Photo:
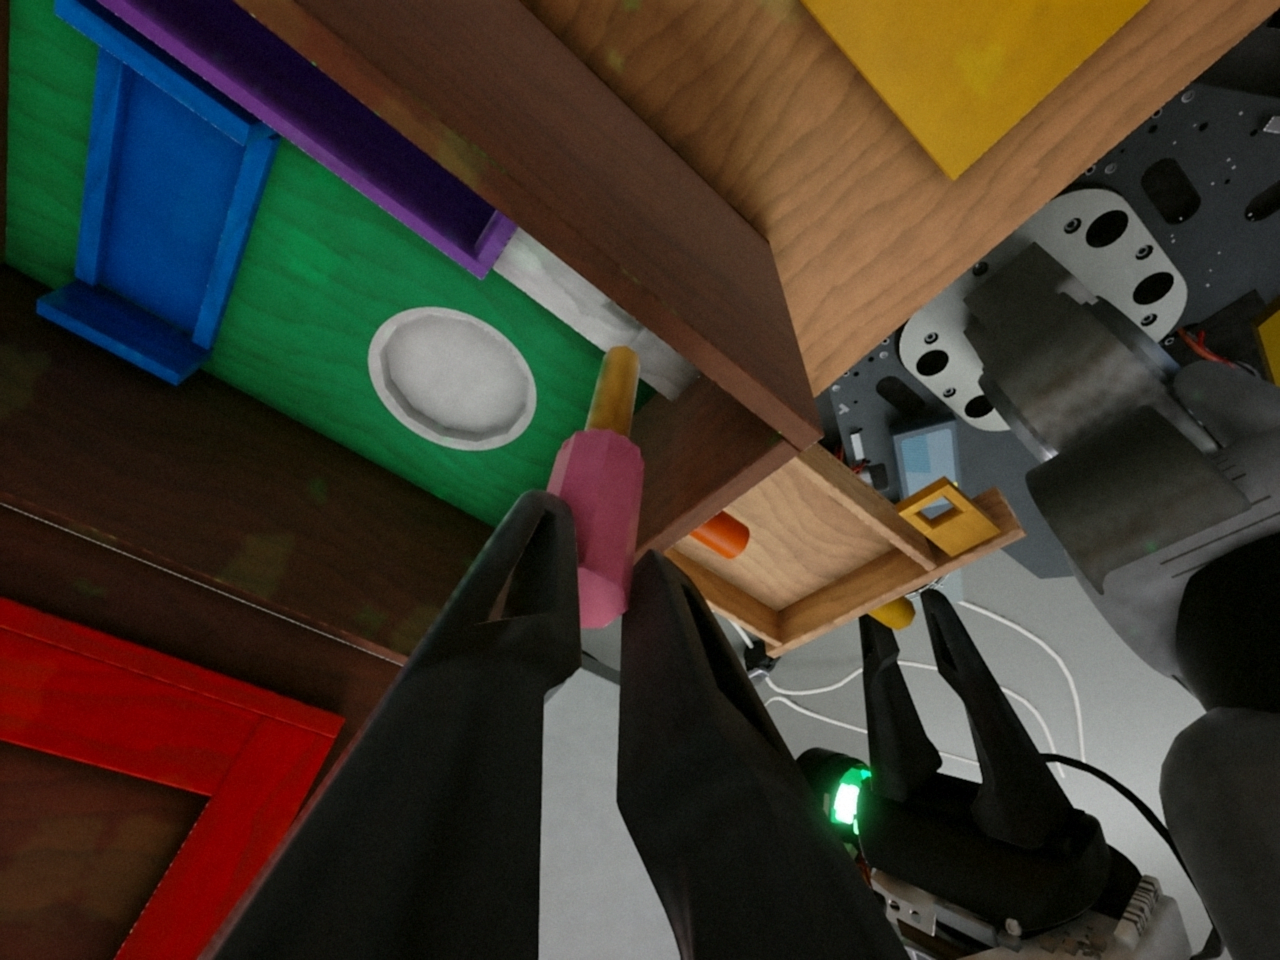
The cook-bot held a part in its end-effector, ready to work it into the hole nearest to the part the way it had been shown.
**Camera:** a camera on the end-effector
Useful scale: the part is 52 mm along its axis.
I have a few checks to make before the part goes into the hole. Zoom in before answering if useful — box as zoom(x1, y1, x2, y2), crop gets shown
zoom(510, 220, 770, 480)
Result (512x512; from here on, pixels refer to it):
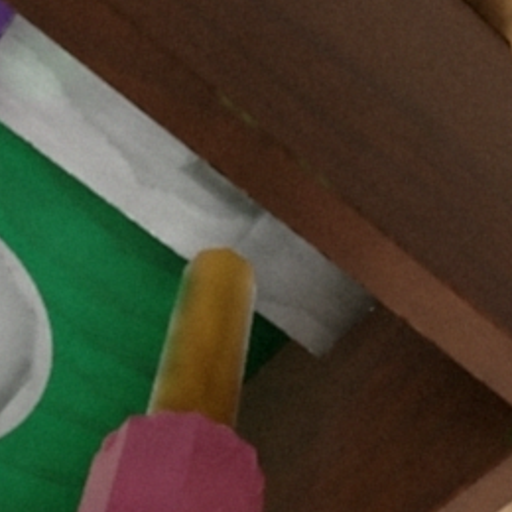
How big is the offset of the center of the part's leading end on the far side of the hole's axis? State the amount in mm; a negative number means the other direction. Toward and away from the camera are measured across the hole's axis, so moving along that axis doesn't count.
3.5
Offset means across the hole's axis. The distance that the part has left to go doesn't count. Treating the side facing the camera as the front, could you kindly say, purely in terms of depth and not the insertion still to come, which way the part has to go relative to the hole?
Toward the front
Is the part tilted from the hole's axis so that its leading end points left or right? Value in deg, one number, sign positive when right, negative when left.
0.8
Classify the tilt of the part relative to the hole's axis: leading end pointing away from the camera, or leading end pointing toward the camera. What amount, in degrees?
Away, 0.1°
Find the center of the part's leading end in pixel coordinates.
(223, 262)
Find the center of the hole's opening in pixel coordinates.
(245, 163)
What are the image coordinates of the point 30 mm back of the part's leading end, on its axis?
(179, 482)
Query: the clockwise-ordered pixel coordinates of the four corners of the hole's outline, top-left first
(238, 102), (306, 159), (251, 219), (184, 167)
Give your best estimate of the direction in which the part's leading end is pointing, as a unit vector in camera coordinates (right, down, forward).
[0.08, -0.67, 0.74]
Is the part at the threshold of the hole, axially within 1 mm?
No
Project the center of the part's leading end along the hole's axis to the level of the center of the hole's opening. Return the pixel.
(235, 195)
